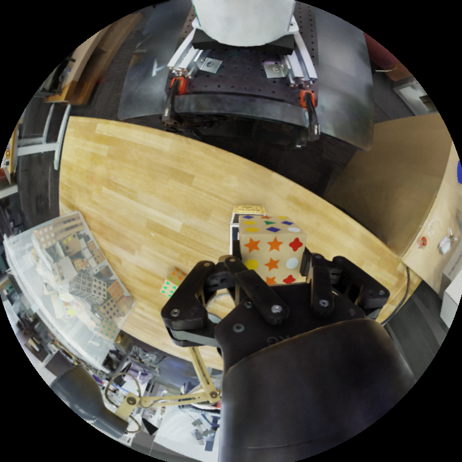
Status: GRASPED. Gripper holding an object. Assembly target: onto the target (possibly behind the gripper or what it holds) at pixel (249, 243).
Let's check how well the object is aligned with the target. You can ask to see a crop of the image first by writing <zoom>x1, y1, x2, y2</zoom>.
<zoom>200, 180, 320, 300</zoom>
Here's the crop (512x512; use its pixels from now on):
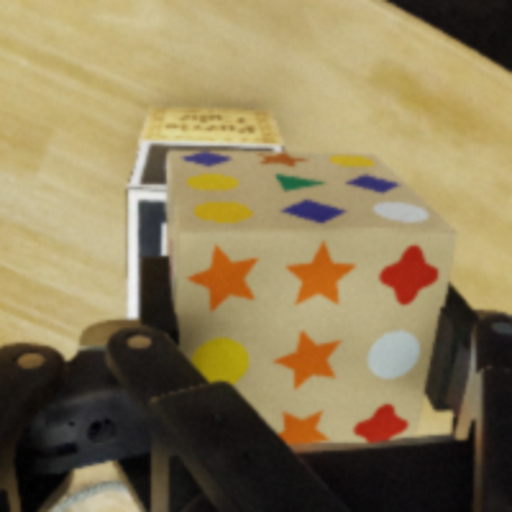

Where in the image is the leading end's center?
(268, 250)

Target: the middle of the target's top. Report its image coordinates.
(209, 269)

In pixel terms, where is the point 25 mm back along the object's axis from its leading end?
(283, 290)

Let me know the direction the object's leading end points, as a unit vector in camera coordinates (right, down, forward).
[0.02, -0.35, 0.94]

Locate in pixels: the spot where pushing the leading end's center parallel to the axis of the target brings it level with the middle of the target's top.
(259, 208)

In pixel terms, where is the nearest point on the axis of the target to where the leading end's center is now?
(210, 318)

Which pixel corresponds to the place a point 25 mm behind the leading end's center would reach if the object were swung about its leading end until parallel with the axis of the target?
(276, 293)

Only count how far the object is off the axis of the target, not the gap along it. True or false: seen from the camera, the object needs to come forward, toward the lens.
False

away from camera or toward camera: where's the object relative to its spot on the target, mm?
toward camera, 20.1 mm

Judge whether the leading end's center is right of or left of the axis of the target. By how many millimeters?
18.1 mm right

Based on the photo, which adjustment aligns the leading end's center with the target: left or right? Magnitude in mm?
18.1 mm left

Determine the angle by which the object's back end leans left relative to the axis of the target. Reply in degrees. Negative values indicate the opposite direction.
-4.4

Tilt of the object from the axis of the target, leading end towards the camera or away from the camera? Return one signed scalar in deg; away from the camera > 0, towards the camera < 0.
1.1

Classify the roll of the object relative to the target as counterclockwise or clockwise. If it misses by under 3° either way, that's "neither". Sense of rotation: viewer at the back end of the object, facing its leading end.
neither

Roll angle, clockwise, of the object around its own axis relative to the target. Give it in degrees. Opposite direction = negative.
0.1
